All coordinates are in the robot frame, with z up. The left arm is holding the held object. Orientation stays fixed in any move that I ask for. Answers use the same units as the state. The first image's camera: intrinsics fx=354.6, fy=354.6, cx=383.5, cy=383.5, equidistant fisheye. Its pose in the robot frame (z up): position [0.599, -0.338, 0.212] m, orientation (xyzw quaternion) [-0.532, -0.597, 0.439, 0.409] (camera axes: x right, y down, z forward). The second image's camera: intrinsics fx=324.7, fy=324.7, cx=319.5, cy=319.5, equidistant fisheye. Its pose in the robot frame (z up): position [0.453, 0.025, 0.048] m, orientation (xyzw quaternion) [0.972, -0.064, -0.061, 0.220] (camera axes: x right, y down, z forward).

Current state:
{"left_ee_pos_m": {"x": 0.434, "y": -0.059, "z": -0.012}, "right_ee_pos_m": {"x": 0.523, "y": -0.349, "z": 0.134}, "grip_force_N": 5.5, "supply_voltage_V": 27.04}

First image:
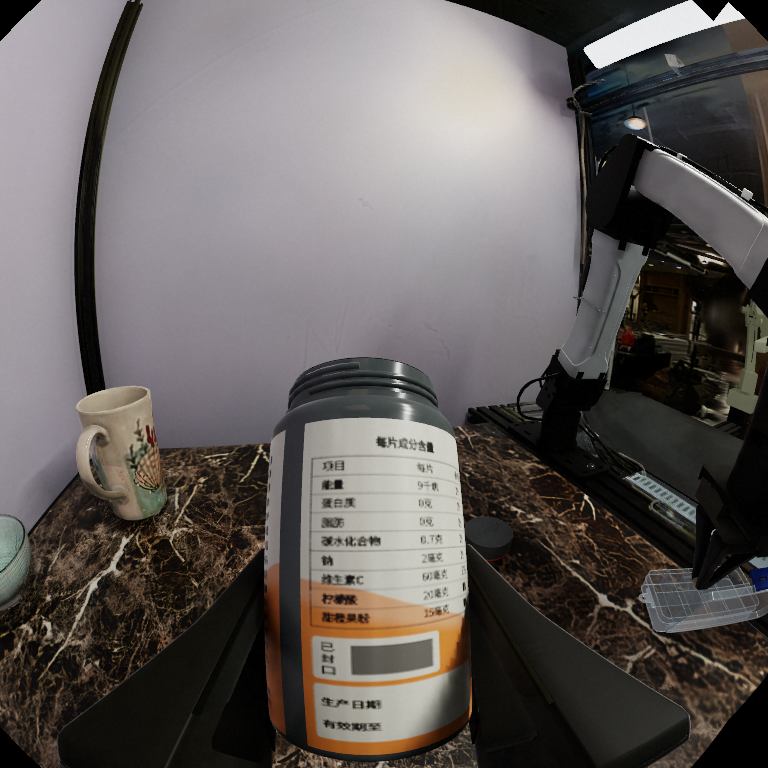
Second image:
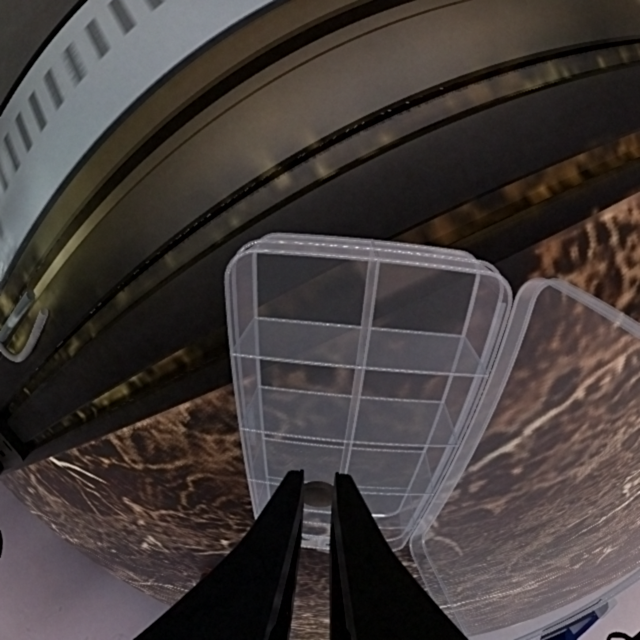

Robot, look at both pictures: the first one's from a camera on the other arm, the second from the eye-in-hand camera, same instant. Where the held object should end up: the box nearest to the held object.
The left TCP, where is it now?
{"x": 0.434, "y": -0.059, "z": -0.012}
